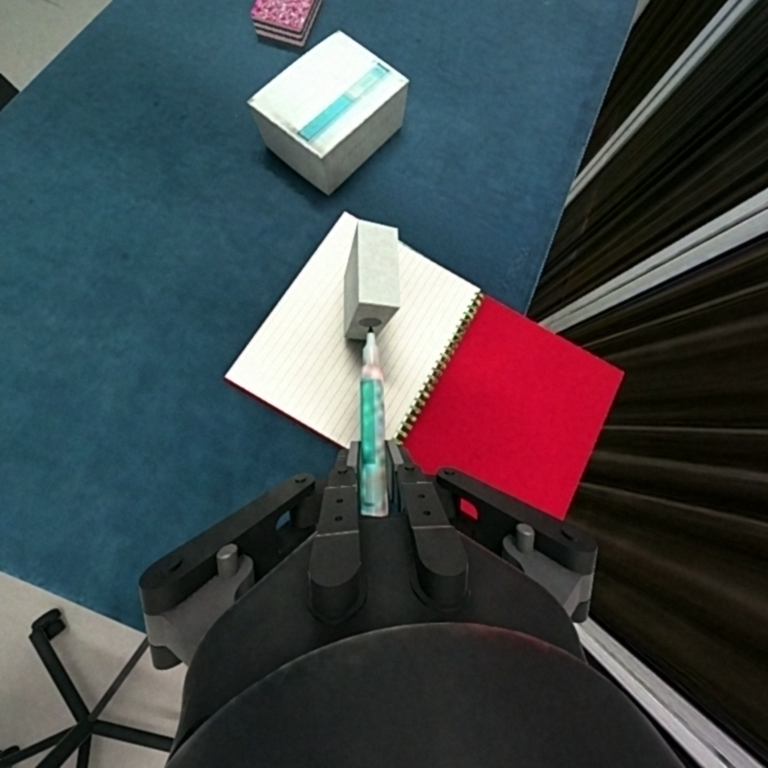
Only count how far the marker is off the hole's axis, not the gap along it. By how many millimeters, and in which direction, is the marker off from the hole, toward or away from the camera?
8 mm toward the camera
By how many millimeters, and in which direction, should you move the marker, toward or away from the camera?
8 mm away from the camera
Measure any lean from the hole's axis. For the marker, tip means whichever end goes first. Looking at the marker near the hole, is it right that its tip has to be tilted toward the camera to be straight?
Yes
